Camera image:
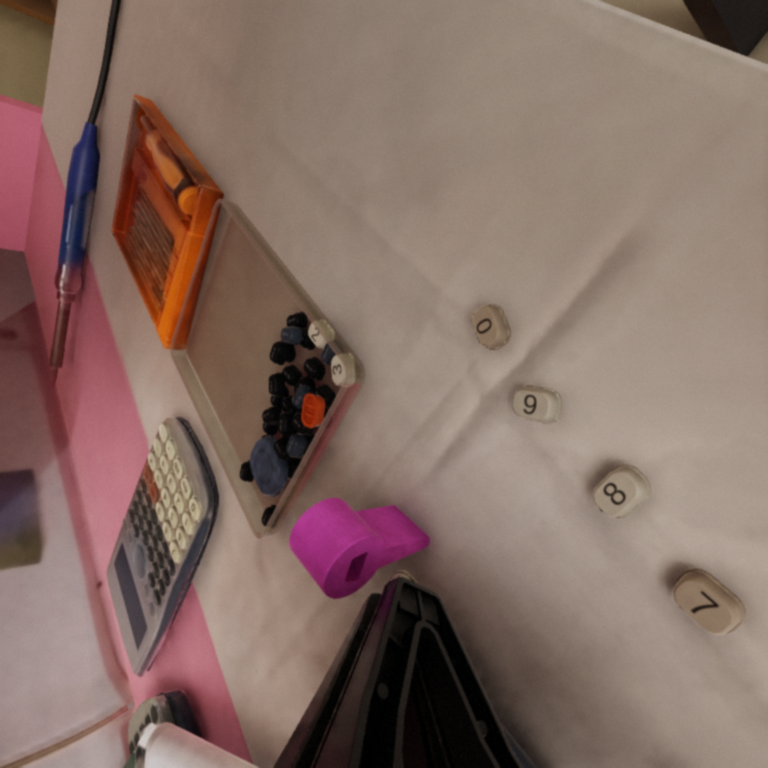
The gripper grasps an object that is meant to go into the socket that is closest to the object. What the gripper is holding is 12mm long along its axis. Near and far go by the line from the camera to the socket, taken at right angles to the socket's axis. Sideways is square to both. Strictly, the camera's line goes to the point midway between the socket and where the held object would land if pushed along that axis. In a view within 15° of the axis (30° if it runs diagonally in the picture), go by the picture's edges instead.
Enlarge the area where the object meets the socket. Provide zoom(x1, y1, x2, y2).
zoom(320, 530, 420, 630)
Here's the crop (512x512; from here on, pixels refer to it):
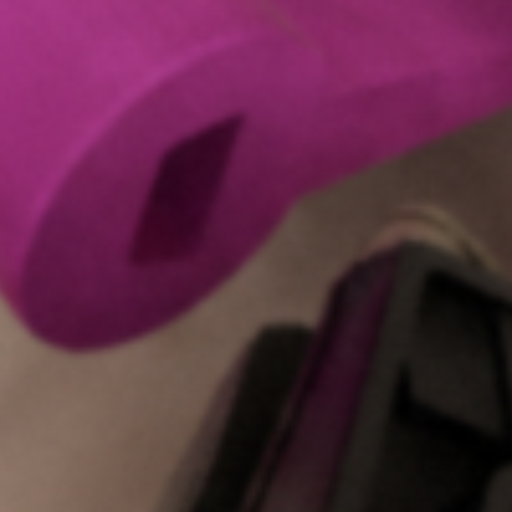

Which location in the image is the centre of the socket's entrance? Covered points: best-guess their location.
(182, 196)

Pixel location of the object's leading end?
(358, 244)

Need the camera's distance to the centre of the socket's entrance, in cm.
13.7 cm

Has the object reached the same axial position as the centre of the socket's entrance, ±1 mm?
no

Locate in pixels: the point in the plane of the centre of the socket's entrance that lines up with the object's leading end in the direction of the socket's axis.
(300, 181)

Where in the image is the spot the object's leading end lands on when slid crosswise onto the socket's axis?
(240, 263)

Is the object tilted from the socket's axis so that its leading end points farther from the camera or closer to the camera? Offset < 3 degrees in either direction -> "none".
closer

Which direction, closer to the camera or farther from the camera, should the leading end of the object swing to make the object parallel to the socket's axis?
farther

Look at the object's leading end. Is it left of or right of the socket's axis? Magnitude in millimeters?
right, 4.8 mm

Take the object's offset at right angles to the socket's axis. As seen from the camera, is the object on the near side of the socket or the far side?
far

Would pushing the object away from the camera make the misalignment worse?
Yes
